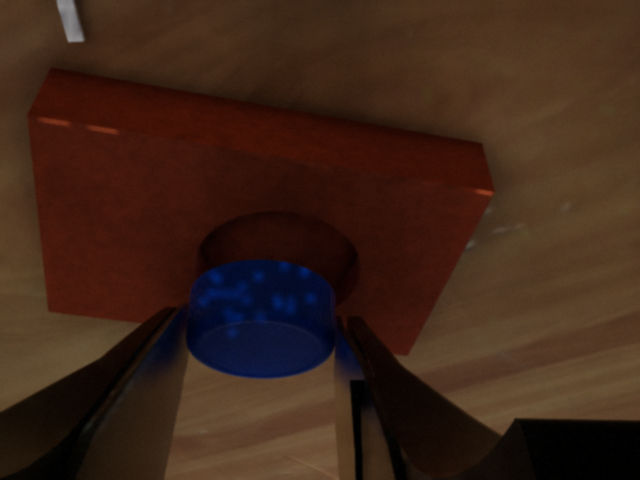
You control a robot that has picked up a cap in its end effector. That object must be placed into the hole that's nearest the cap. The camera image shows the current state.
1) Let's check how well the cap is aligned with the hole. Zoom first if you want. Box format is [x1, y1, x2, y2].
[100, 160, 410, 470]
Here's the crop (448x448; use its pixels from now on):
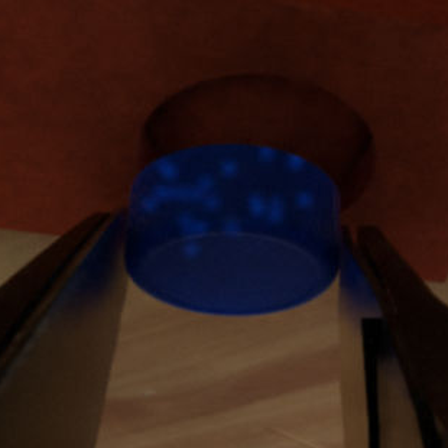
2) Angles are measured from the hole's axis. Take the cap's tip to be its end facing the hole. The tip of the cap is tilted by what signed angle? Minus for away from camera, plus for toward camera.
+9°
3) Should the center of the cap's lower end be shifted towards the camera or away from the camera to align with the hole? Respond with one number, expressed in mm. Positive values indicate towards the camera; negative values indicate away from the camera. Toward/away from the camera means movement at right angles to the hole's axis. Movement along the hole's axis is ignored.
0
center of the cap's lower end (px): (235, 201)
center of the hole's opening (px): (257, 160)
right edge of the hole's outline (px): (375, 167)
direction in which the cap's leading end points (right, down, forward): [-0.01, -0.81, 0.58]
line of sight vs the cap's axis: 60°
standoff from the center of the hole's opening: 8 mm
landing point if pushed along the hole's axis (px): (238, 158)
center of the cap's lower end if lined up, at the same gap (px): (255, 202)
